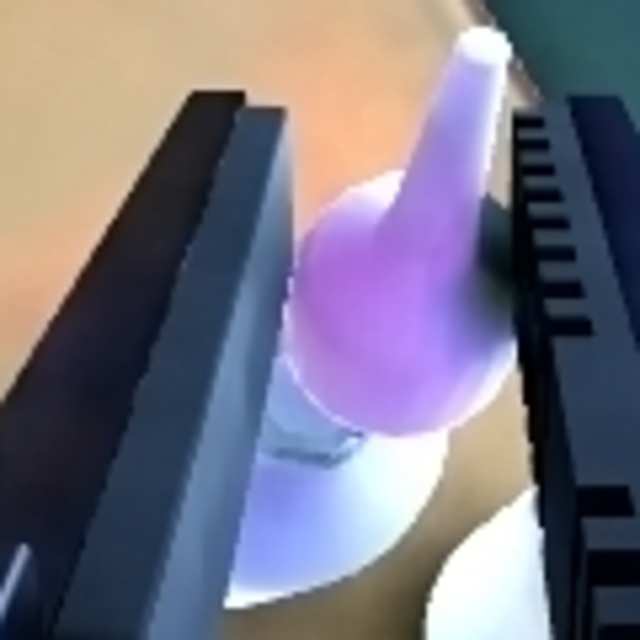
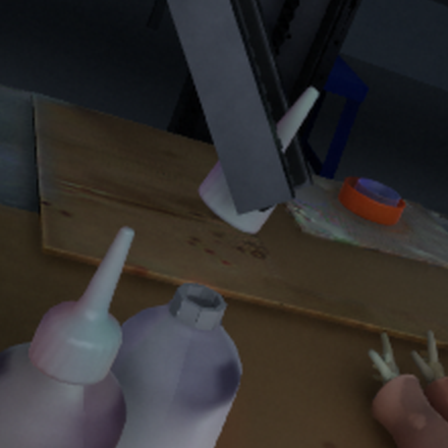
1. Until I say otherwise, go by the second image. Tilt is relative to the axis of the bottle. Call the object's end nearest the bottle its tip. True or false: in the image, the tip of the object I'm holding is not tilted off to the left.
False

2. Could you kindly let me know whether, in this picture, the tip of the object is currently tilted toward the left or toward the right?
The tip is tilted toward the left.

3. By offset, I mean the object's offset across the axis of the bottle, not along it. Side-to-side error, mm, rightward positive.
-2 mm

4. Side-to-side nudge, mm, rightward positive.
2 mm

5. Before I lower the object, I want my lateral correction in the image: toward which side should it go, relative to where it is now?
The right.

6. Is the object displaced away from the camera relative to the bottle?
No

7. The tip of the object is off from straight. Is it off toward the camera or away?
away

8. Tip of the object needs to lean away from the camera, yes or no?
No

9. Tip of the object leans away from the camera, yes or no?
Yes
